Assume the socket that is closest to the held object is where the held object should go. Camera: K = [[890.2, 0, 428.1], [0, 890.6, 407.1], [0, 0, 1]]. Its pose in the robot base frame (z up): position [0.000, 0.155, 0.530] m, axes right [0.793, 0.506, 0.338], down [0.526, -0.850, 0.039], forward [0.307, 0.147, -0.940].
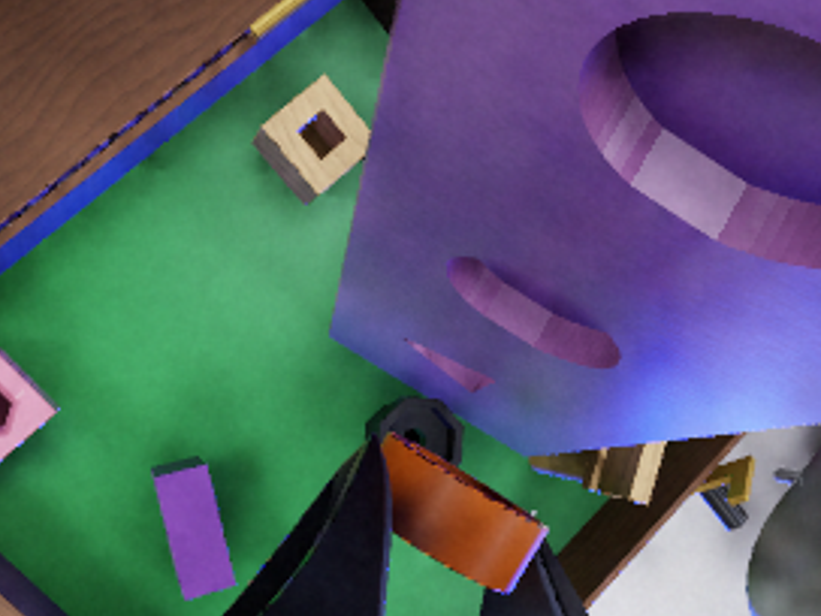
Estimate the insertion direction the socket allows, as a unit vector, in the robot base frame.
[0.00, 1.00, 0.00]
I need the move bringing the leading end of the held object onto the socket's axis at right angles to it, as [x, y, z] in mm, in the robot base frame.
[-6.3, 0.0, 2.1]
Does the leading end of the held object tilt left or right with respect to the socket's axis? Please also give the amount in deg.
1 degree right
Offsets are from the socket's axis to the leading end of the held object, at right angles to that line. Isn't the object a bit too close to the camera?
No
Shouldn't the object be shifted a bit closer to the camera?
Yes
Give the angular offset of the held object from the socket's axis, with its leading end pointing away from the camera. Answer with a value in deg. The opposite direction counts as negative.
-9
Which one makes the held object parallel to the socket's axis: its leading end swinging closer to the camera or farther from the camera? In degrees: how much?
9 degrees farther
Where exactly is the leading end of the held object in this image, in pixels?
[468, 479]
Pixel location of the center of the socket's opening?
[530, 315]
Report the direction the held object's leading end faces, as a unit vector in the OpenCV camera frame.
[0.52, -0.85, -0.01]
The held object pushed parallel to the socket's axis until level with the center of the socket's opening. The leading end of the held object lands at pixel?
[552, 335]
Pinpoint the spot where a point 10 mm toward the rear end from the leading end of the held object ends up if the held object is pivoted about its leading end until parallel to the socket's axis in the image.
[440, 528]
